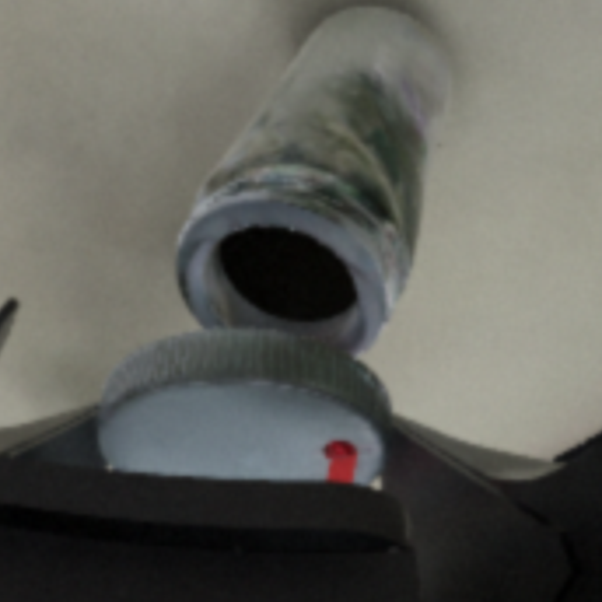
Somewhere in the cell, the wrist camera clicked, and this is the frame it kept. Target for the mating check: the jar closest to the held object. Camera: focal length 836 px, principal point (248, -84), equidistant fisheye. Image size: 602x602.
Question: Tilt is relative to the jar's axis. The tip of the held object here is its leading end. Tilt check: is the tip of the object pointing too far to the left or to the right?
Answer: left
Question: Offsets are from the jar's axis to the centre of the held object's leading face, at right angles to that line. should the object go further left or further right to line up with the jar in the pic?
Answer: further left
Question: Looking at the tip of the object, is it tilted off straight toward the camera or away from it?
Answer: Toward
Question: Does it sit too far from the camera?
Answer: Yes.
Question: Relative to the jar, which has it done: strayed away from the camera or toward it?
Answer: away
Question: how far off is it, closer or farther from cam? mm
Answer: farther, 9 mm
